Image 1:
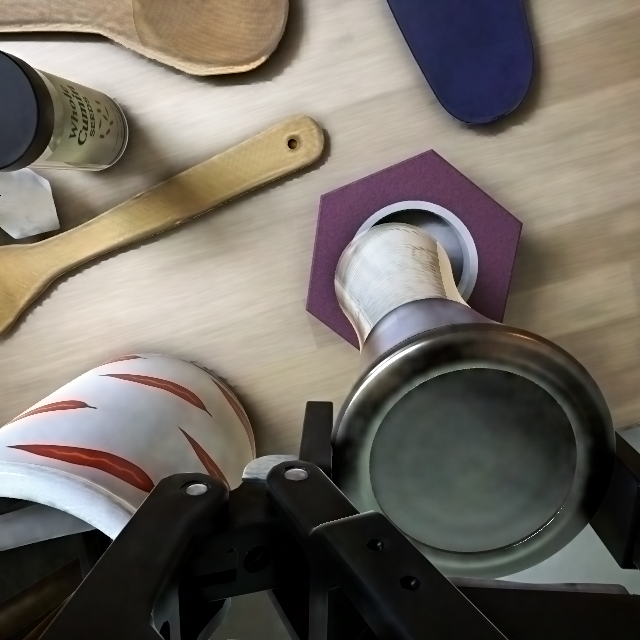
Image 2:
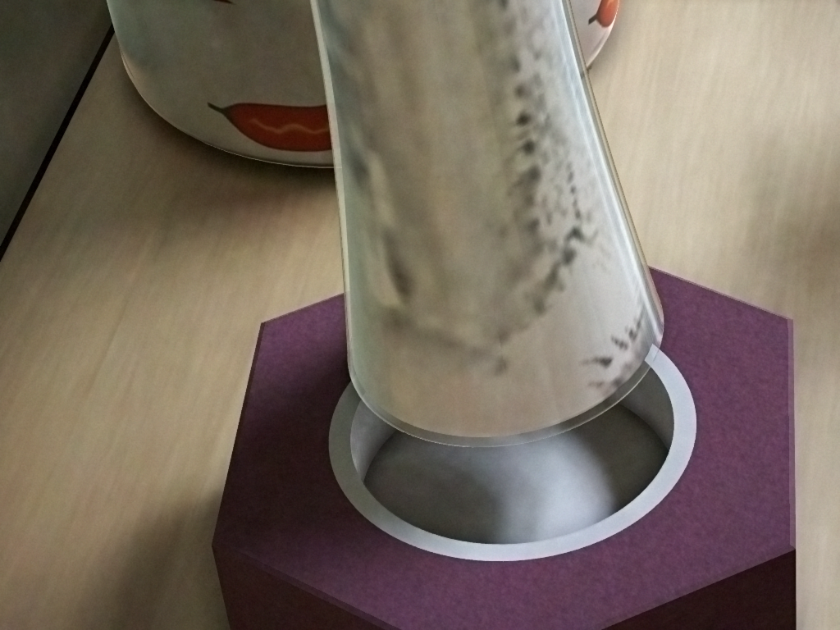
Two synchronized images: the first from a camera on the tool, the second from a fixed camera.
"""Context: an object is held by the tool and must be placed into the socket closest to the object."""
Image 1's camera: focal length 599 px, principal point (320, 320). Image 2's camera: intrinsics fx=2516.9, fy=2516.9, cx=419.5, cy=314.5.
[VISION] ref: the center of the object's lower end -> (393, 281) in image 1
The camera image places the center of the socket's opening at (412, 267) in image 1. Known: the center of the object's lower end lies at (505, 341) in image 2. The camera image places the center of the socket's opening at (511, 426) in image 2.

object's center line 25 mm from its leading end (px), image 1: (397, 292)
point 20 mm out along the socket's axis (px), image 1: (416, 272)
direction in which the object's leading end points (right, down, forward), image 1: [0.02, -0.28, 0.96]
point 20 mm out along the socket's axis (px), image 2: (503, 350)
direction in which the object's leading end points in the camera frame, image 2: [0.17, 0.76, 0.63]
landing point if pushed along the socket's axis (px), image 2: (509, 382)
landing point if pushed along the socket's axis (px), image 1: (391, 278)
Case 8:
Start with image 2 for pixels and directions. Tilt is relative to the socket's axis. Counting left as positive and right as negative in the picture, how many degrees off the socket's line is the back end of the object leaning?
4°
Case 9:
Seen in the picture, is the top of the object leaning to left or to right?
left
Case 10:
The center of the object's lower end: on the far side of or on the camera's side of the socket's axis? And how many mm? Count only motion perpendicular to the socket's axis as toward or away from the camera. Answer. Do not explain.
12.6 mm to the far side
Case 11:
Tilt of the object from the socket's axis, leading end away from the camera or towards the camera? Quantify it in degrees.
2° towards
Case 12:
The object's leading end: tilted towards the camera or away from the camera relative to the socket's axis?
towards
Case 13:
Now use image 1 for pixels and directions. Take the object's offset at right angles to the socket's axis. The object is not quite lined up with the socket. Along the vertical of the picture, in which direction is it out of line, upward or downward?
Downward
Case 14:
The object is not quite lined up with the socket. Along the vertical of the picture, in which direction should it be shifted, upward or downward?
Upward
